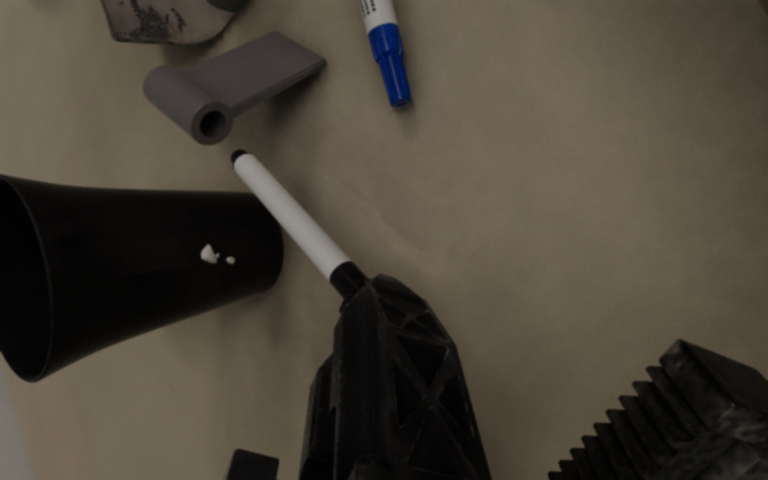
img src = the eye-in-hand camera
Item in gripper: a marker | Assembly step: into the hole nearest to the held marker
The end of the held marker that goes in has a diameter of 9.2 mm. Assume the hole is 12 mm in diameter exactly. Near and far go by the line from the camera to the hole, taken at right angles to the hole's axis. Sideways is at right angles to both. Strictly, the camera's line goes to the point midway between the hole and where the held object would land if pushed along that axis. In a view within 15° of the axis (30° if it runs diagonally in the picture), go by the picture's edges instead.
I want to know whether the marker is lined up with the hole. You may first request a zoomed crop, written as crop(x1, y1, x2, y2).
crop(130, 70, 340, 280)
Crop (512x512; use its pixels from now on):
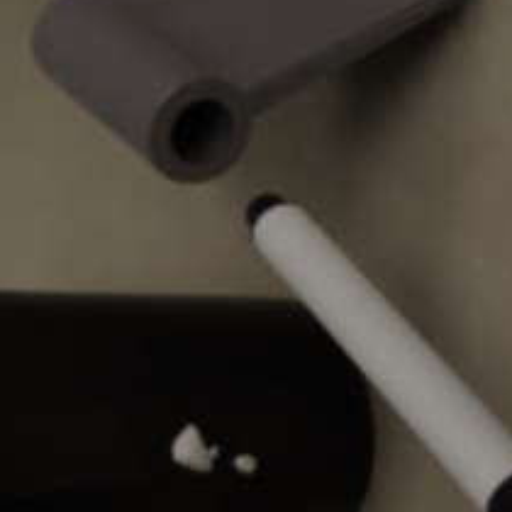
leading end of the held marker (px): [265, 212]
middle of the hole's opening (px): [202, 132]
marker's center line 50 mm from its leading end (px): [429, 396]
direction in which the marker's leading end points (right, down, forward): [-0.60, -0.59, 0.54]
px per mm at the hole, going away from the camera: 4.8
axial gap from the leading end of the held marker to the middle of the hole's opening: 30 mm
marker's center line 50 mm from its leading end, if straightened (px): [474, 379]
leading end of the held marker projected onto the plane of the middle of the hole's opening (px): [164, 132]

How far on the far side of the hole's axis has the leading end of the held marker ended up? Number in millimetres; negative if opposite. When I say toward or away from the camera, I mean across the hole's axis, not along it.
-6

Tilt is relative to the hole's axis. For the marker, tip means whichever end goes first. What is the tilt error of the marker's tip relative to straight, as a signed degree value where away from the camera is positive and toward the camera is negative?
+6°

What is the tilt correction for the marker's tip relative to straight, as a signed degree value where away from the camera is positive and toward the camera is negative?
-6°

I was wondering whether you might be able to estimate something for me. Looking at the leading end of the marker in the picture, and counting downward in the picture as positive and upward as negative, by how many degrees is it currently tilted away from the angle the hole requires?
-6°

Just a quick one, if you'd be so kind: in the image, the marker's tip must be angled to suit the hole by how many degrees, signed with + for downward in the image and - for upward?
+6°
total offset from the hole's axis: 7 mm
